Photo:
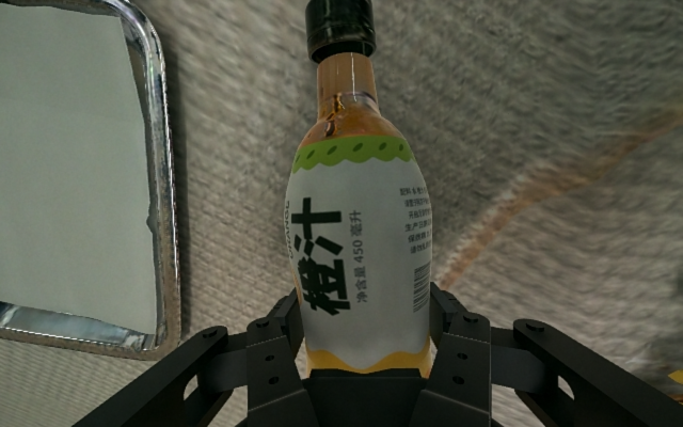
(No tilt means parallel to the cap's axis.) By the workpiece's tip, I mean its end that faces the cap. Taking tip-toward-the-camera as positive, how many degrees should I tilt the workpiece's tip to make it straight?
12 degrees
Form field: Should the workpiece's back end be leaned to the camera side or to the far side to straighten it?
The back end should be leaned 12° to the far side.
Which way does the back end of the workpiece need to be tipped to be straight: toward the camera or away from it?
The back end needs to be tipped away from the camera.
